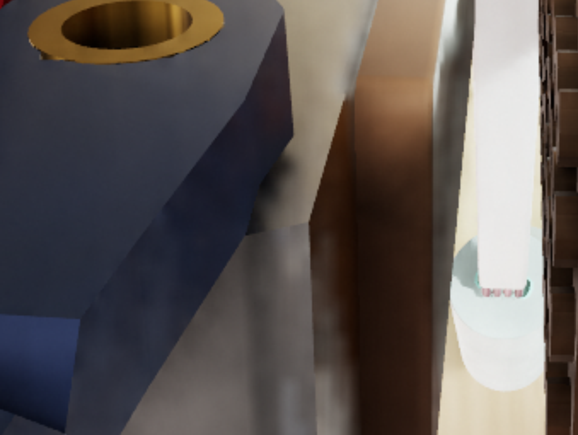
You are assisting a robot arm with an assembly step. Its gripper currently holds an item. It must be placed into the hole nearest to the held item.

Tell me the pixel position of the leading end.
(502, 293)
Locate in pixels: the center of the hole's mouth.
(503, 282)
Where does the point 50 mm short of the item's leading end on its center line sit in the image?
(505, 144)
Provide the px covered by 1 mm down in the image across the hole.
7.0
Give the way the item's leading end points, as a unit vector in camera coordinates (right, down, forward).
[-0.01, 0.50, 0.87]
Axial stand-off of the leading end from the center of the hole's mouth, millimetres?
Unclear when looking along the axis: about 0 to 13 mm. A side view would settle it.
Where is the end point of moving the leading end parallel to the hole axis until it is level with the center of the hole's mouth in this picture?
(502, 297)
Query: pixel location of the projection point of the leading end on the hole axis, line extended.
(503, 278)
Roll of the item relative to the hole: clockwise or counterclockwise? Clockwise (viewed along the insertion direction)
Counterclockwise
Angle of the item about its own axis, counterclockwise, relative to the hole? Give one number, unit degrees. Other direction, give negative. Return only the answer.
13
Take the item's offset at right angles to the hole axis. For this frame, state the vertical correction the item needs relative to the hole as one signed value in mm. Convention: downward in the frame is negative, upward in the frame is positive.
+2.1 mm
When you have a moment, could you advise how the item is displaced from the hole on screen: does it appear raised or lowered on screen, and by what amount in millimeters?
Lowered, 2.1 mm
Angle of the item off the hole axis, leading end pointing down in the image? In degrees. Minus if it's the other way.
7
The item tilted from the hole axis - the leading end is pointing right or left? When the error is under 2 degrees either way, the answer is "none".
none
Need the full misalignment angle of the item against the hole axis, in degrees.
7 degrees
